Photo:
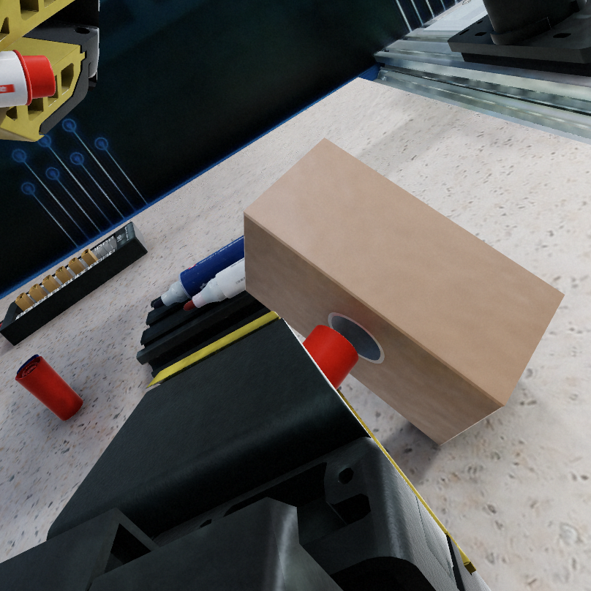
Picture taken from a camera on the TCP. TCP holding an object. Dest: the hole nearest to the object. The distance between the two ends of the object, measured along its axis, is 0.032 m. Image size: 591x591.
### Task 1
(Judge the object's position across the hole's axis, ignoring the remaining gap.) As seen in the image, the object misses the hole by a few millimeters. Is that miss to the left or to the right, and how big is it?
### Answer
To the left, 3.3 mm
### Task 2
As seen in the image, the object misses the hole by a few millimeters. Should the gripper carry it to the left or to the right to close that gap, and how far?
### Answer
To the right, 3.3 mm
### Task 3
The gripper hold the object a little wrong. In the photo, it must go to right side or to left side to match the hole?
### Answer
Right side
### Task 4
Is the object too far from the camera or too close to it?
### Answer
Too close to the camera, by 2.8 mm.
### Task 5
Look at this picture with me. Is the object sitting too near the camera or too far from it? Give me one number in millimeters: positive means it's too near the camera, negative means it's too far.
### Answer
+2.8 mm
